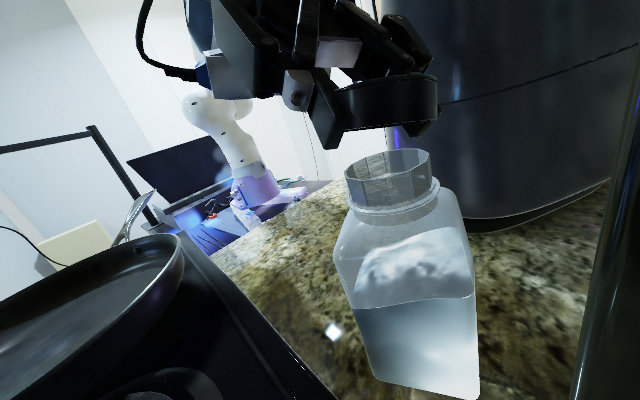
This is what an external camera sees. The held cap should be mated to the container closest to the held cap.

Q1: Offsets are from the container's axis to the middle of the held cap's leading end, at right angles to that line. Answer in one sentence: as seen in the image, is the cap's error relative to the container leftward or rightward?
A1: Its error is rightward.

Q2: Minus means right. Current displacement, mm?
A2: -2 mm

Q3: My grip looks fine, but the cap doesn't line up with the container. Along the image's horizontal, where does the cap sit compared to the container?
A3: To the right of it.

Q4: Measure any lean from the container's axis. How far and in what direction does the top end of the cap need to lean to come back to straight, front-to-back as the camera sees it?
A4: 11° toward the camera

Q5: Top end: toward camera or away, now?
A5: away

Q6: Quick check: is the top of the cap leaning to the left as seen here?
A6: No.

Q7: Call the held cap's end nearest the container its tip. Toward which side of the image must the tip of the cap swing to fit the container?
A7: Right
